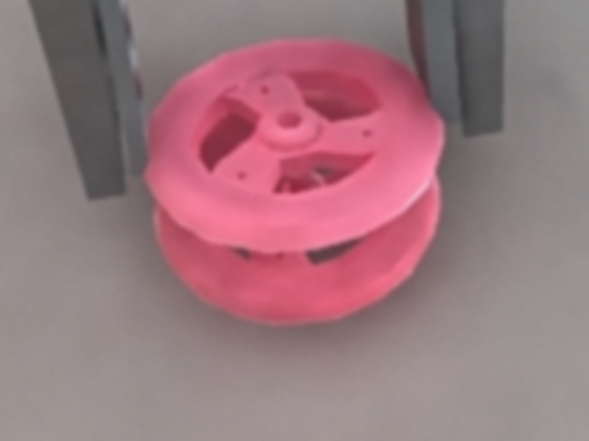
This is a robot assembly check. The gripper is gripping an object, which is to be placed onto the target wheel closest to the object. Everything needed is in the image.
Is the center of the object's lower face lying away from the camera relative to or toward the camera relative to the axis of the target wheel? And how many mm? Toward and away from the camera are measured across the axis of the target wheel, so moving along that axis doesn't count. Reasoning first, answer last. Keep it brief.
Lower end at (294, 159), target wheel at (294, 188)
Gap along the axis ≈ 10.7 mm
Pushed straight on, it lands at (303, 225)
Its miss has a component of 37.5 px toward the camera
Scale that way ≈ 7.31 px/mm
Offset = 37.5 / 7.31 = 5.1 mm
Final answer: Toward, 5.1 mm
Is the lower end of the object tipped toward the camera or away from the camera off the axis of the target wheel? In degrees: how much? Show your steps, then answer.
If it were straight, the object would be seen about 41° from end-on
It's seen about 50° from end-on
Its top leans 50 - 41 = 9° away from the camera, so its lower end points toward the camera
Final answer: Toward, 9°
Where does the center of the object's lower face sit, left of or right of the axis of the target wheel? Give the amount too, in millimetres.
Right, 0.5 mm
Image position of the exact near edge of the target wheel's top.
(309, 300)
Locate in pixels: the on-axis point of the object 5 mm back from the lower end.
(289, 121)
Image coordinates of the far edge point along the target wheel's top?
(279, 86)
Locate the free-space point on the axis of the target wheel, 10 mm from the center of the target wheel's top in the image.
(285, 127)
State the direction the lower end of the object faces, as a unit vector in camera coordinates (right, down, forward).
[0.12, 0.81, 0.58]
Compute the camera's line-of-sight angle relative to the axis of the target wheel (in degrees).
40°
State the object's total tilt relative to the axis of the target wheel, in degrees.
9°
